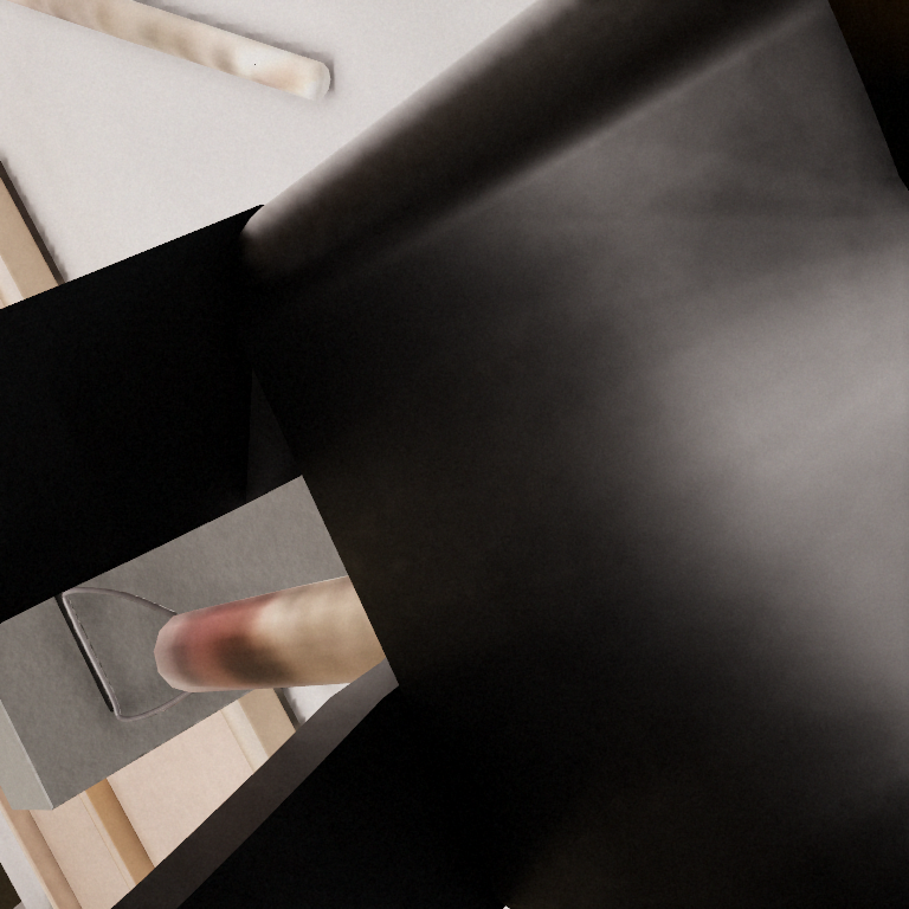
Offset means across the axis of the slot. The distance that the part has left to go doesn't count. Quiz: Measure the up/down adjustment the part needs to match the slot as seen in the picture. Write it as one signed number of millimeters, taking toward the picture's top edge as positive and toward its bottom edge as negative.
+3.7 mm
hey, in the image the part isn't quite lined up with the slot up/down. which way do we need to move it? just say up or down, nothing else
up
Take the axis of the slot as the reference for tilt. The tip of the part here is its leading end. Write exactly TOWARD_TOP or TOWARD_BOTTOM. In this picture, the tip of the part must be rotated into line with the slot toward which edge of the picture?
TOWARD_BOTTOM
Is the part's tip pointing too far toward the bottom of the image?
No
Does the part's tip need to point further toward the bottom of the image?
Yes
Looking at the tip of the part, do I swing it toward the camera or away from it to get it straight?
Away
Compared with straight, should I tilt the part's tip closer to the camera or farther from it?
Farther from the camera.
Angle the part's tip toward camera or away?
away
